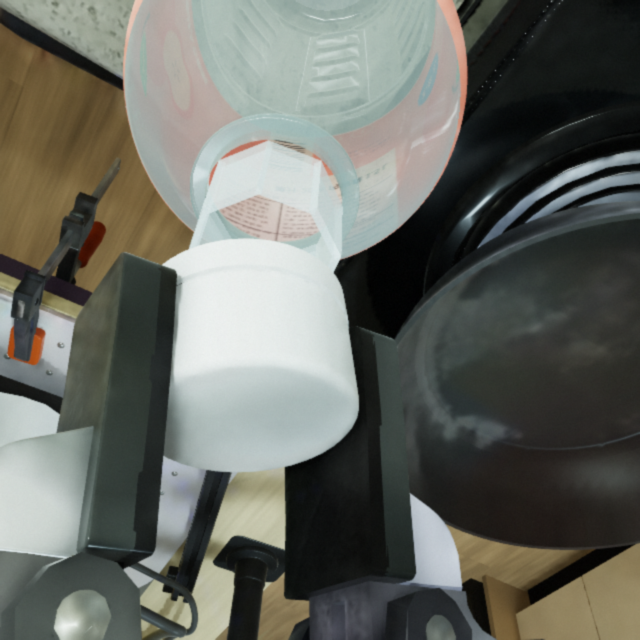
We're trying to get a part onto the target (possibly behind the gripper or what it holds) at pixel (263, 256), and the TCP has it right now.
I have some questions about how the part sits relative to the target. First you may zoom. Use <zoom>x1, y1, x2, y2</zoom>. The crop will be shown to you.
<zoom>90, 130, 450, 490</zoom>
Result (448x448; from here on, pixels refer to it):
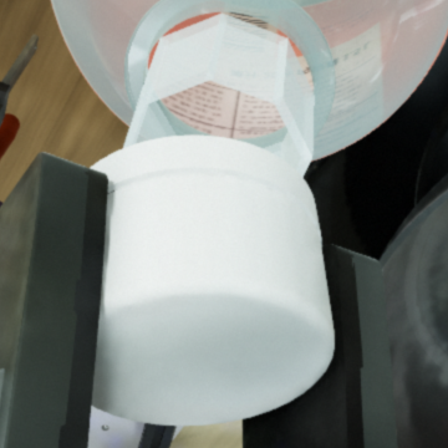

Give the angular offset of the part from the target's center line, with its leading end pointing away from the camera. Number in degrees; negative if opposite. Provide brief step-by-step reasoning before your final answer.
If it were straight, the part would be seen about 39° from end-on
It's seen about 50° from end-on
Its rear end leans 50 - 39 = 11° away from the camera, so its leading end points towards the camera
Answer: -11

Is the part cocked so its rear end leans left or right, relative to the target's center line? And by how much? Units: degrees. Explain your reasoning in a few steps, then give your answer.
Leading end at (191, 223)
20 mm back along its center line: (196, 364)
If it were straight, that would be at (167, 340)
The difference has a component of 33.3 px right
At about 9.4 px/mm, that's 33.3 / 9.4 = 3.5 mm
Its rear end leans asin(3.5 / 20) = 10° that way, so its leading end points left
Answer: Right, 10°

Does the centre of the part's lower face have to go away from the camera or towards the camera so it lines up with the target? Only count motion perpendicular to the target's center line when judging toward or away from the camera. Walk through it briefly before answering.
Leading end at (191, 223), target at (216, 157)
Gap along the axis ≈ 12.7 mm
Pushed straight on, it lands at (203, 166)
Its miss has a component of 11.5 px away from the camera
Scale that way ≈ 6.12 px/mm
Offset = 11.5 / 6.12 = 1.9 mm
Answer: Towards
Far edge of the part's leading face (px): (174, 296)
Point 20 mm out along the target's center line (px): (198, 252)
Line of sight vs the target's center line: 34°
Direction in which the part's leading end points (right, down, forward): [-0.10, -0.77, 0.63]
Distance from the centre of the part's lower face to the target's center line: 2.4 mm
